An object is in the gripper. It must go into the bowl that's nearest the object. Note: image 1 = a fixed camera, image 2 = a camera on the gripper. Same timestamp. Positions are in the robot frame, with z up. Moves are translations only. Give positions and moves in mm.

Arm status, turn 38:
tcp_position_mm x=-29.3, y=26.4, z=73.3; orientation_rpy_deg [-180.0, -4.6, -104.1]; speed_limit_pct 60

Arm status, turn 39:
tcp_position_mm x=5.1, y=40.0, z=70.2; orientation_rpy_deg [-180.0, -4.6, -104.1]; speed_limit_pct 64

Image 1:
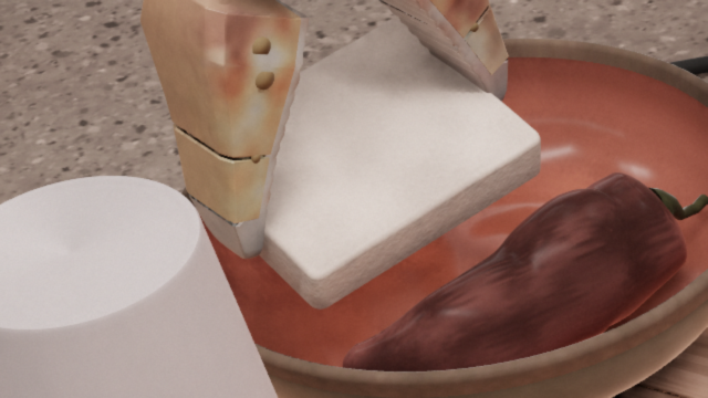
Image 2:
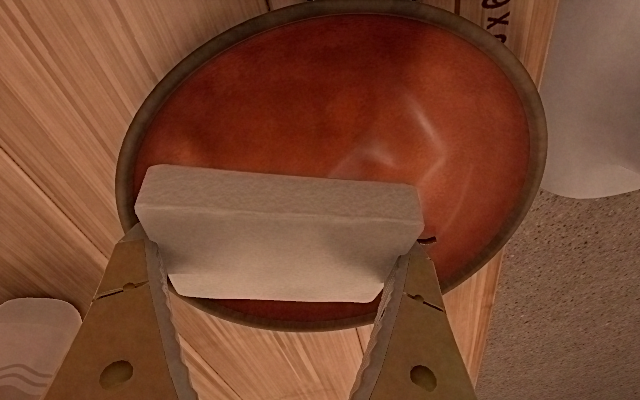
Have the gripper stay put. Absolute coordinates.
x=5.1, y=40.0, z=70.2
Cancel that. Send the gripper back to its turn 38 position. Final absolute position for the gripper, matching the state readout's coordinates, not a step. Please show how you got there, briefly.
Now at x=5.1, y=40.0, z=70.2
Move by x=-34.4, y=-13.6, z=3.1
x: 5.1 - 34.4 = -29.3
y: 40.0 - 13.6 = 26.4
z: 70.2 + 3.1 = 73.3
Answer: x=-29.3, y=26.4, z=73.3
